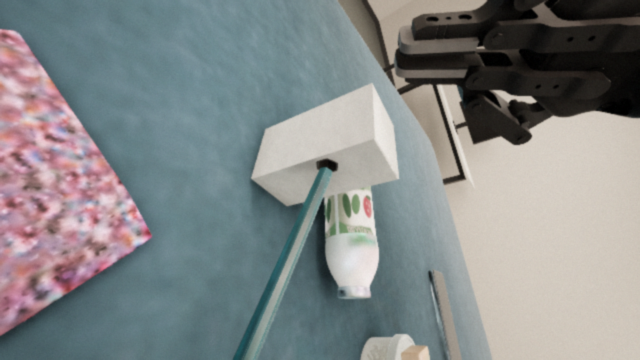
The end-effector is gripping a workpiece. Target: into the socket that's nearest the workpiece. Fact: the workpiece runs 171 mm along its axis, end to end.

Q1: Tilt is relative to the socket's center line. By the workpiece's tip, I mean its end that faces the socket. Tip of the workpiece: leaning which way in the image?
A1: Right
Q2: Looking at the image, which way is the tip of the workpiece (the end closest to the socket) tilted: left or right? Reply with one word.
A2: right
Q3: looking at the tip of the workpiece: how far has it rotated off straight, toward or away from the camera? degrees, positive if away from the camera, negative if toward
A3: +5°
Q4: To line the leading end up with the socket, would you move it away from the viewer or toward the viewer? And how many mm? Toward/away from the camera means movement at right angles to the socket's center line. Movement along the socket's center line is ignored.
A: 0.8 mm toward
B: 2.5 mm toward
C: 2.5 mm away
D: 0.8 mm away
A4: C
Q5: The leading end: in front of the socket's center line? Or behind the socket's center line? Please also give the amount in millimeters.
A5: in front, 2.5 mm
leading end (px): [326, 171]
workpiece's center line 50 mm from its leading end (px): [288, 258]
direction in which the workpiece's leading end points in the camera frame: [0.31, -0.71, 0.63]
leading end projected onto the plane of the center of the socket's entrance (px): [327, 163]
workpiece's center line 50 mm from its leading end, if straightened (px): [317, 268]
